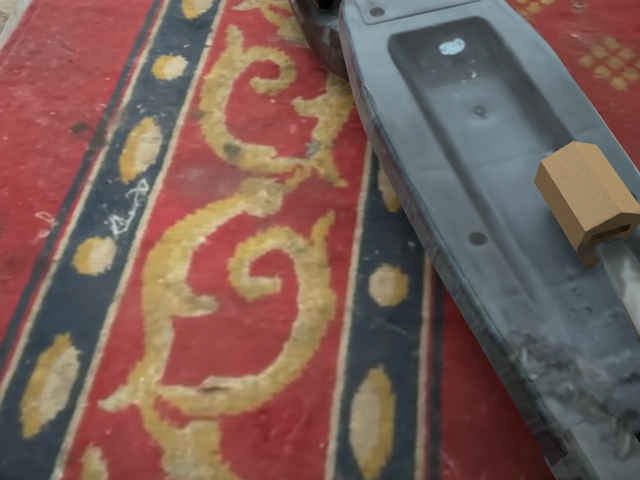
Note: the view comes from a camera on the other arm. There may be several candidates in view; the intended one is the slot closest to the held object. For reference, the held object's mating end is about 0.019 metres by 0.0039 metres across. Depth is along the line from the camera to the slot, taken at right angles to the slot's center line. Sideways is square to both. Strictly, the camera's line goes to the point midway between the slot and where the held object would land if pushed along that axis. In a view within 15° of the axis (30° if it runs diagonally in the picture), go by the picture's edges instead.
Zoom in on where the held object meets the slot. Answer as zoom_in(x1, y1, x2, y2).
zoom_in(510, 190, 640, 320)
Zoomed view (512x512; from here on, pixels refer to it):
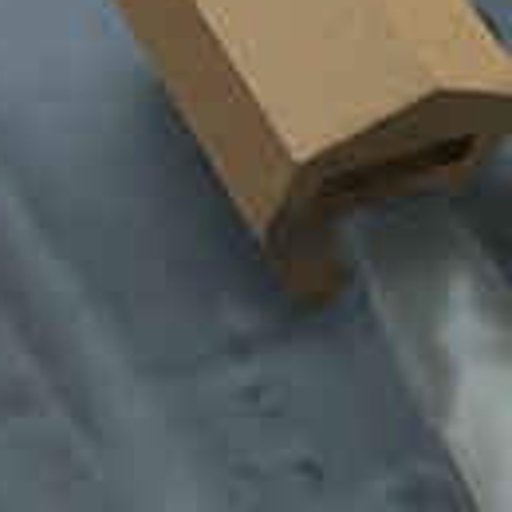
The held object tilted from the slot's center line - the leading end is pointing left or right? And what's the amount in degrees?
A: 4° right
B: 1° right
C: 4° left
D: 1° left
A
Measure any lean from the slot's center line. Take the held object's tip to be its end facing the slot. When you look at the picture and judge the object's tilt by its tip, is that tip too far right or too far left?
The tip is too far right.
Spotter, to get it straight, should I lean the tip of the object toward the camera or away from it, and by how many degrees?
Away from the camera, 10°
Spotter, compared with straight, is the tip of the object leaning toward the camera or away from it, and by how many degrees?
Toward the camera, 10°
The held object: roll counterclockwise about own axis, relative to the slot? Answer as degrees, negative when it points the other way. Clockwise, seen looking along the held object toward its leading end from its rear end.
-1
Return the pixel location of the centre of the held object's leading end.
(386,201)
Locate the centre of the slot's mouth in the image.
(393,169)
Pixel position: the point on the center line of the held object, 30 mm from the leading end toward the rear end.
(504,416)
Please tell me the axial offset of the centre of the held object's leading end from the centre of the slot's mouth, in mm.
3.8 mm
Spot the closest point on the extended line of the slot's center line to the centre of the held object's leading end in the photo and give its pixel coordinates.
(409,192)
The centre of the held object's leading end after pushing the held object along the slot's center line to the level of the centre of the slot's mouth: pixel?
(371,177)
